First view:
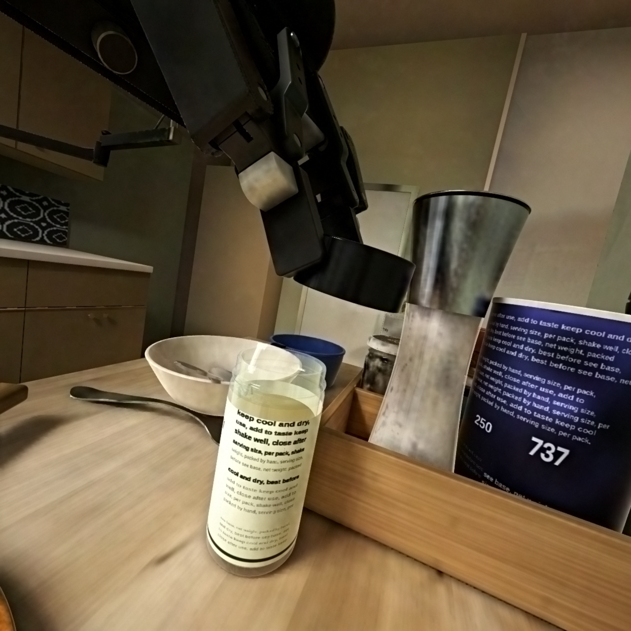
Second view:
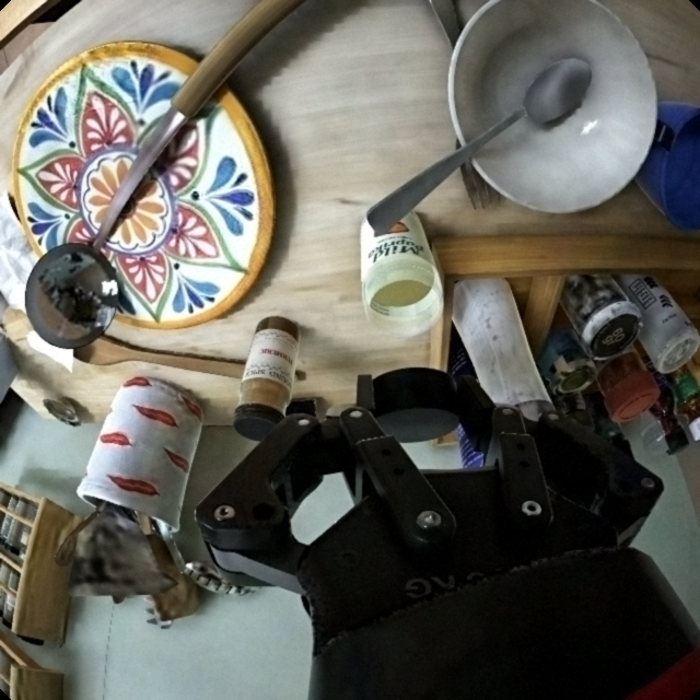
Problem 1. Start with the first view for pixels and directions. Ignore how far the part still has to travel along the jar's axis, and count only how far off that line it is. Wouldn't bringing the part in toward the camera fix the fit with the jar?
No
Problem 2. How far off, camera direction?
9.3 mm too close to the camera.
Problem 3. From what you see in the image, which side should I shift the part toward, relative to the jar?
The left
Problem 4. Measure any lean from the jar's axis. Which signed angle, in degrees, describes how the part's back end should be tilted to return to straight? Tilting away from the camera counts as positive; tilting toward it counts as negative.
+4°
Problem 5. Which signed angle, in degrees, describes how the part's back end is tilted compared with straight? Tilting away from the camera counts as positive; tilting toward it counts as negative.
-4°
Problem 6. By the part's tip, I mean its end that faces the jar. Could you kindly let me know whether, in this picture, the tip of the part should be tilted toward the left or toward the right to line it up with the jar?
The tip should be tilted toward the right.
